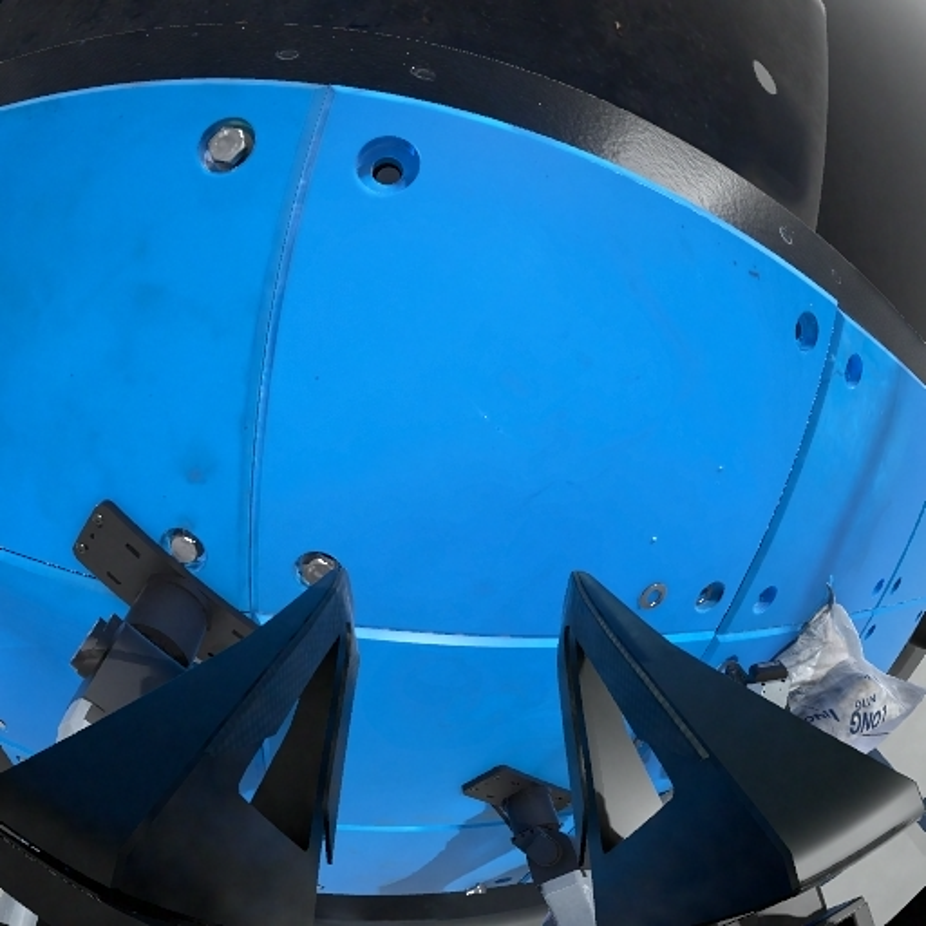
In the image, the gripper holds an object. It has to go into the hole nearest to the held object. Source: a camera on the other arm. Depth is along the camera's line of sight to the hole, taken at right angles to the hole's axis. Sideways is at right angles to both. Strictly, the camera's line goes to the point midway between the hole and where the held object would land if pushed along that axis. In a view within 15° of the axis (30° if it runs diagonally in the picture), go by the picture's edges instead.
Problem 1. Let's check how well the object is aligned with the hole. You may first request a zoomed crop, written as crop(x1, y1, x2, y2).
crop(620, 560, 810, 750)
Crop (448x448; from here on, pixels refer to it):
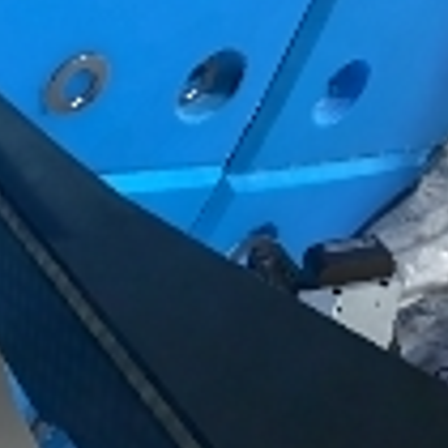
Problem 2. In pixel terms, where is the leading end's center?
(251,254)
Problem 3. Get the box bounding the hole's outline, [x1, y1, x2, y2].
[222, 223, 278, 276]
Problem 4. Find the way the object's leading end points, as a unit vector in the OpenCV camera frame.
[0.07, -0.37, 0.93]
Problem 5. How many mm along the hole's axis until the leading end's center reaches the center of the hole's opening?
Unclear from this far: about 0 to 44 mm. A closer look would settle it.
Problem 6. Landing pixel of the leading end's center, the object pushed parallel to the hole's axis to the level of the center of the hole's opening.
(246,249)
